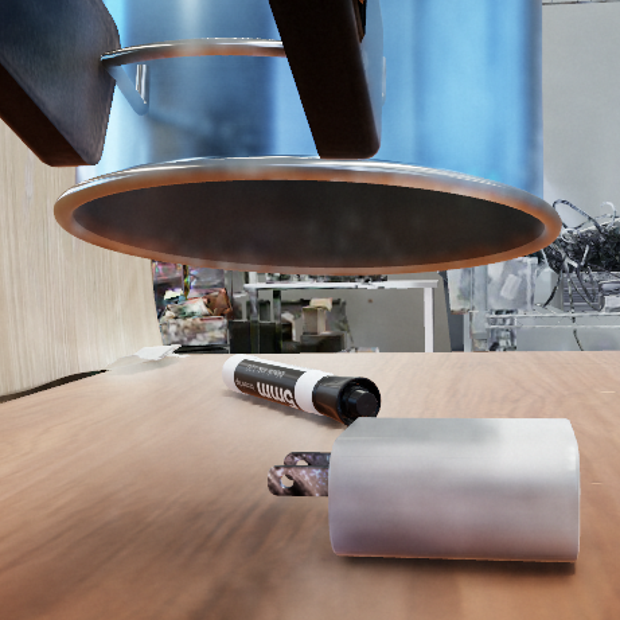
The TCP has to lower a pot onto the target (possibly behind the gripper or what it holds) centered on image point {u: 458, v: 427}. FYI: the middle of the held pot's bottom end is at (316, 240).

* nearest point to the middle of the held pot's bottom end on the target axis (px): (456, 238)
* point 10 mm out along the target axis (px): (457, 379)
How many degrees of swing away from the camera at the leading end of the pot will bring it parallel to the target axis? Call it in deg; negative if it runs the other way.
9
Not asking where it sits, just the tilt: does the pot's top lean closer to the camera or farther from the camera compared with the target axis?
farther
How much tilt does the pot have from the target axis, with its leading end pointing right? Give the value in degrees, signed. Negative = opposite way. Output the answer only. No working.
-1
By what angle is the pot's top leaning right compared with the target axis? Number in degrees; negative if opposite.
1
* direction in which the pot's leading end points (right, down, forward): [0.00, 1.00, -0.05]
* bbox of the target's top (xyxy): [329, 414, 581, 443]
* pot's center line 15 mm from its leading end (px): (316, 166)
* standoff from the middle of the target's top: 38.6 mm
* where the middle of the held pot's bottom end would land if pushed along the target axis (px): (320, 430)
